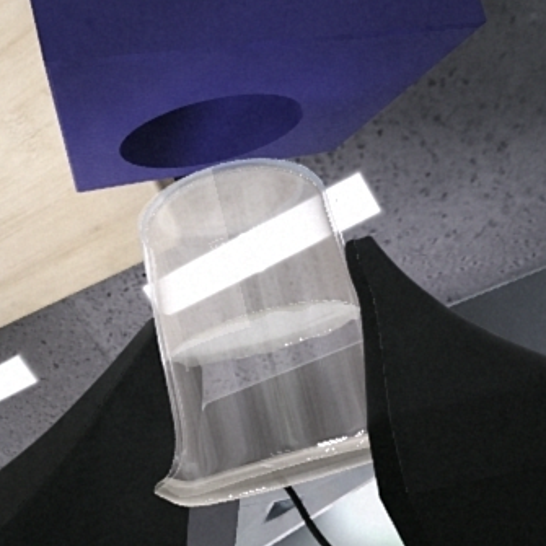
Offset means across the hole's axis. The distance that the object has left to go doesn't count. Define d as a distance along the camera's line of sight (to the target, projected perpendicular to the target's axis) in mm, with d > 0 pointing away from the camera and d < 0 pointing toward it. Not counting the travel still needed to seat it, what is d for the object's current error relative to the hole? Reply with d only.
-3.5
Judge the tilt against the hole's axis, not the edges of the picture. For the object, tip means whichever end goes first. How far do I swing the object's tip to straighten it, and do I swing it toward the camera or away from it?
14°, toward the camera
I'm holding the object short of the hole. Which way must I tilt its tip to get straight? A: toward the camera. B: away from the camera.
A
